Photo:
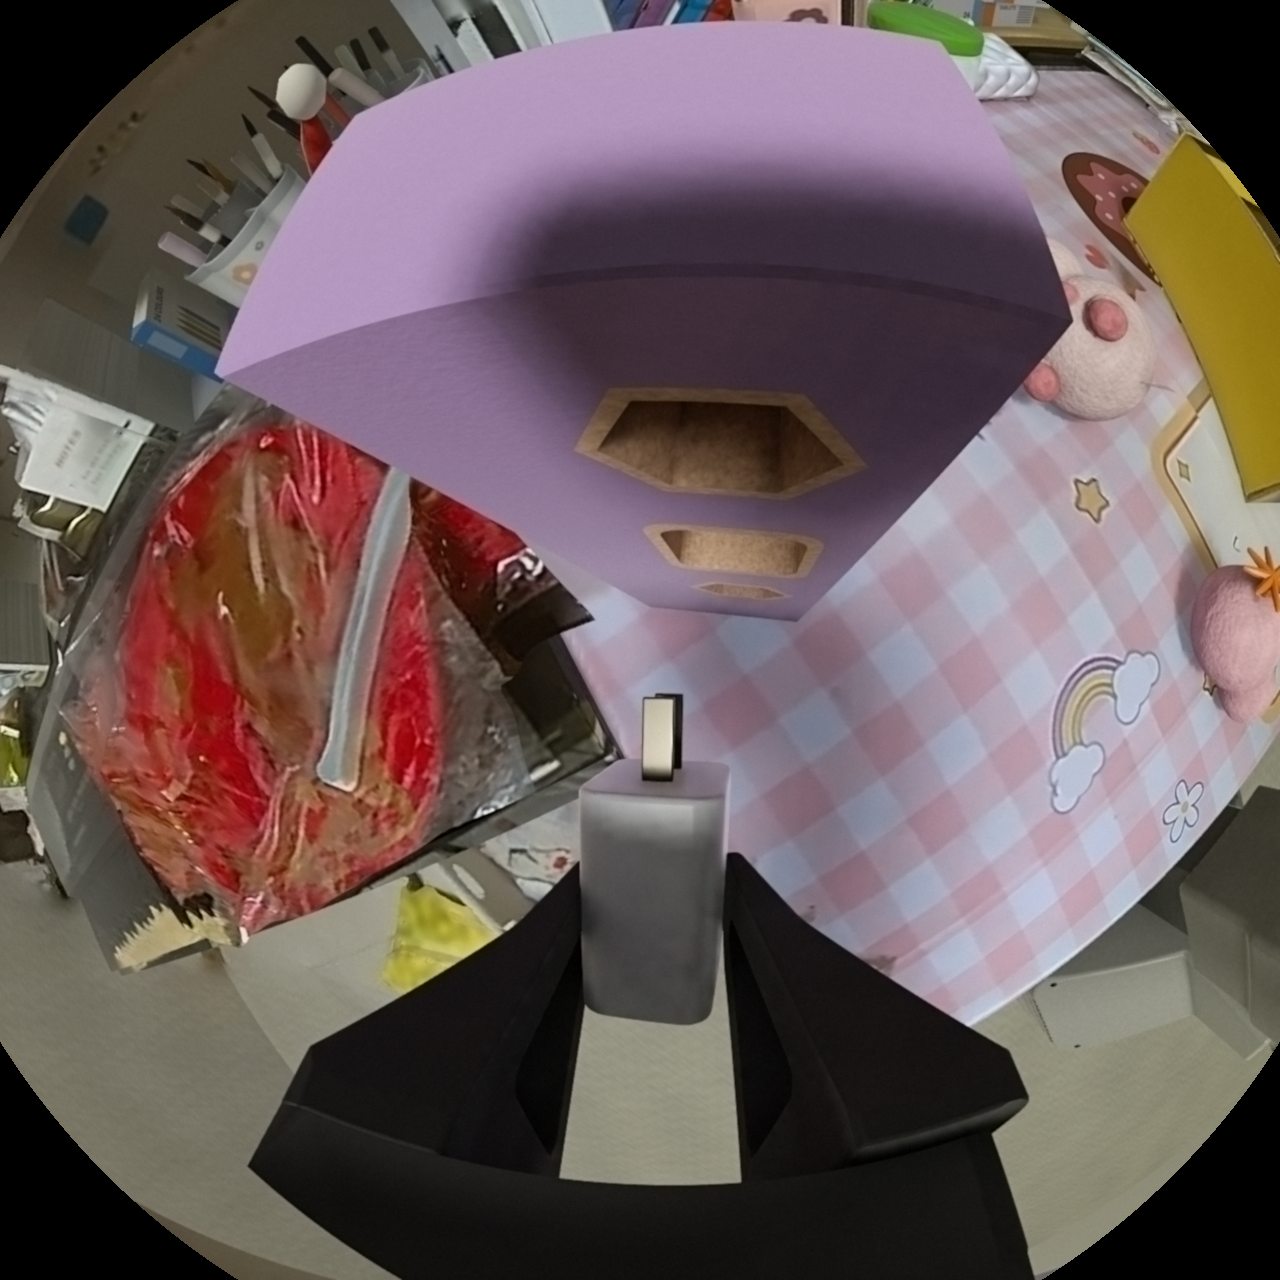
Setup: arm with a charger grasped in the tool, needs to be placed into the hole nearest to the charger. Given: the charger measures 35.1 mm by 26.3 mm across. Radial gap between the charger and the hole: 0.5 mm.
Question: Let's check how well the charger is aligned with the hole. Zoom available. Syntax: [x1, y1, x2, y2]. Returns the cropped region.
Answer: [380, 380, 1020, 1020]
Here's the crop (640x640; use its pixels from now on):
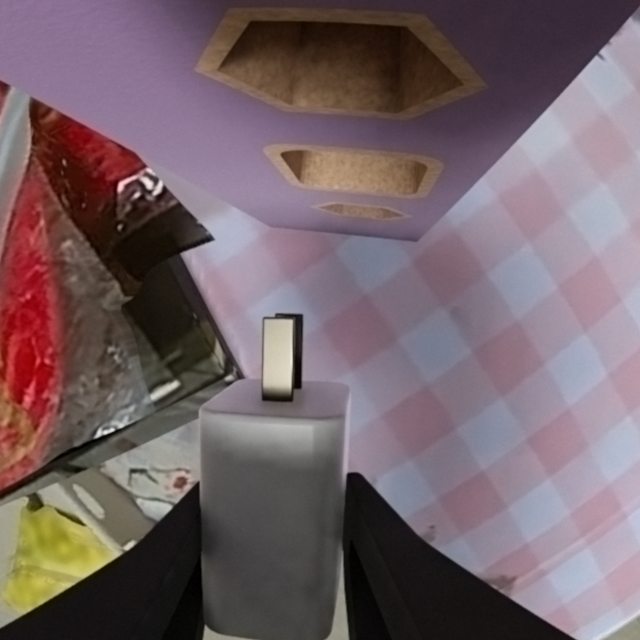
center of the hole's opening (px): x=355, y=175
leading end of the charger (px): x=284, y=315
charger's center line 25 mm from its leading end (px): x=282, y=437
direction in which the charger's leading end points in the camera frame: [0.01, -1.00, 0.05]
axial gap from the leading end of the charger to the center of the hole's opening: 29.8 mm
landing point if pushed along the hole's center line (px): x=300, y=165
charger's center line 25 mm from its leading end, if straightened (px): x=269, y=436
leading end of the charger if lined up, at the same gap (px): x=340, y=320

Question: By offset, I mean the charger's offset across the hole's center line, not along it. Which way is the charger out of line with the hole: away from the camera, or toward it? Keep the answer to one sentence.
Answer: It is out of line toward the camera.

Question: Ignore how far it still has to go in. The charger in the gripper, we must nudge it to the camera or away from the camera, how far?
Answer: Away from the camera, 3.7 mm.

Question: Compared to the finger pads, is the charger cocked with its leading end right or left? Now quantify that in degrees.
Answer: 0°

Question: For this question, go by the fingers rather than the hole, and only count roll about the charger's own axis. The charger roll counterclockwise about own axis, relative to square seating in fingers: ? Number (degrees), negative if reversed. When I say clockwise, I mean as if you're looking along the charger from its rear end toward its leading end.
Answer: 9

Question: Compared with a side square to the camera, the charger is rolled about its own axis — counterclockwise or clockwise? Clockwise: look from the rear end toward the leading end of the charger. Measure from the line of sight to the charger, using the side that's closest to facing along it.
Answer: counterclockwise

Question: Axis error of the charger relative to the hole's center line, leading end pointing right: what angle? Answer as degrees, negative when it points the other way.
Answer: -6
